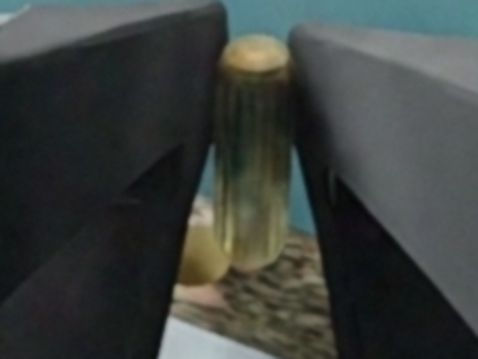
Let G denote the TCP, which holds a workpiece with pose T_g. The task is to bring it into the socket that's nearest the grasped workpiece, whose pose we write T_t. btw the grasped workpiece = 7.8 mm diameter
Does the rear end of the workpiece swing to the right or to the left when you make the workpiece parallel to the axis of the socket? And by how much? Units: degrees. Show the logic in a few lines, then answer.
Leading end at (249, 248)
20 mm back along its center line: (255, 92)
If it were straight, that would be at (251, 107)
The difference has a component of 4.2 px to the right
At about 10.5 px/mm, that's 4.2 / 10.5 = 0.4 mm
Its rear end leans asin(0.4 / 20) = 1° that way, so its leading end points to the left
So: left, 1 degree
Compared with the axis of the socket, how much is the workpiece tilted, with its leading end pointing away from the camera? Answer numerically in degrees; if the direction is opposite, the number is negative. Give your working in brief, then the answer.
Leading end at (249, 248)
20 mm back along its center line: (255, 92)
If it were straight, that would be at (251, 107)
The difference has a component of 16.7 px further from the camera
At about 7.35 px/mm, that's 16.7 / 7.35 = 2.3 mm
Its rear end leans asin(2.3 / 20) = 7° that way, so its leading end points nearer to the camera
So: -7
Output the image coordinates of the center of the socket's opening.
(191, 255)
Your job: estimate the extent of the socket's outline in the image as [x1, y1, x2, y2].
[153, 225, 230, 287]
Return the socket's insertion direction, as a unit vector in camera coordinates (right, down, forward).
[0.00, 0.83, 0.56]
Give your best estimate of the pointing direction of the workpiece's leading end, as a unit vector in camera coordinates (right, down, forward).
[-0.02, 0.89, 0.46]
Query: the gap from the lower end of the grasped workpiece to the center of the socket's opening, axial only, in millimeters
1.5 mm
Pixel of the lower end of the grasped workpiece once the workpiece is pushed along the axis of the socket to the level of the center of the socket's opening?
(249, 258)
